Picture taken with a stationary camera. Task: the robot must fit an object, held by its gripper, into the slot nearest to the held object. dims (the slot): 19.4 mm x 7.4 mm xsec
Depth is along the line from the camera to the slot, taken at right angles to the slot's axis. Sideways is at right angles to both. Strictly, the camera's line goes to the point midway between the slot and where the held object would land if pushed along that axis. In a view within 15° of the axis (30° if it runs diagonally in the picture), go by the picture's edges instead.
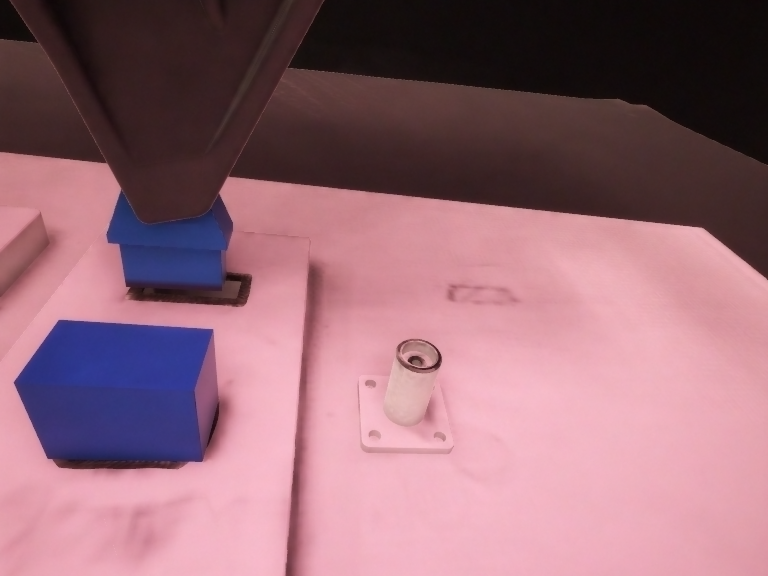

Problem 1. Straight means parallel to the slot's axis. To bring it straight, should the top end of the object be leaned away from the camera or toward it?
Lean it 4.7 degrees toward the camera.

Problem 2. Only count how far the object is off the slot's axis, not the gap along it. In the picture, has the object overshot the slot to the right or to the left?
It has overshot to the left.

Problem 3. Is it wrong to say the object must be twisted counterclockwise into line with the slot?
Yes

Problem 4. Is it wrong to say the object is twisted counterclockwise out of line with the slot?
No

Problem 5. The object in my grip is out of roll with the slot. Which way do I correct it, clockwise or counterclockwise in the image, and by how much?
Clockwise, by 2.6°.

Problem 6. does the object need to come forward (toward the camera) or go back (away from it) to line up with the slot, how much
back, 1.3 mm

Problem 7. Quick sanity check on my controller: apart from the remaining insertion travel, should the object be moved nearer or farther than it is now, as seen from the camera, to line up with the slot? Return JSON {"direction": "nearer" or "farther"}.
{"direction": "farther"}
